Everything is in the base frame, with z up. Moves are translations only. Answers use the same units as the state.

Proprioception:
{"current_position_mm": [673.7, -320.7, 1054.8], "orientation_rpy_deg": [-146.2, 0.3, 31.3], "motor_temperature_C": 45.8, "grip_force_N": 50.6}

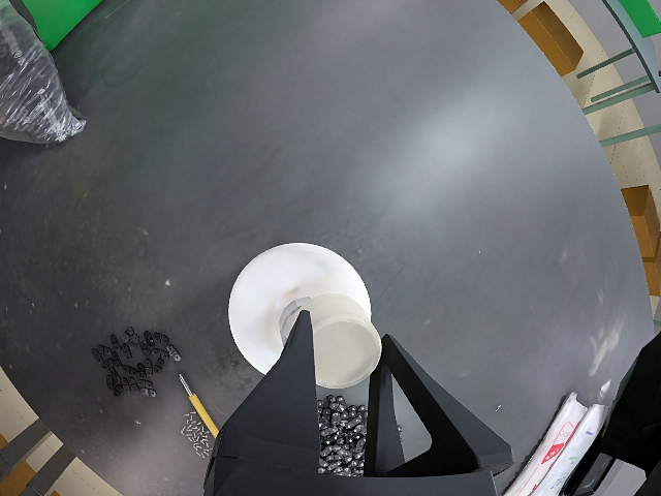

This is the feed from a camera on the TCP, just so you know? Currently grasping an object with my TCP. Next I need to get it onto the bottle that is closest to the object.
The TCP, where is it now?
[673.7, -320.7, 1054.8]
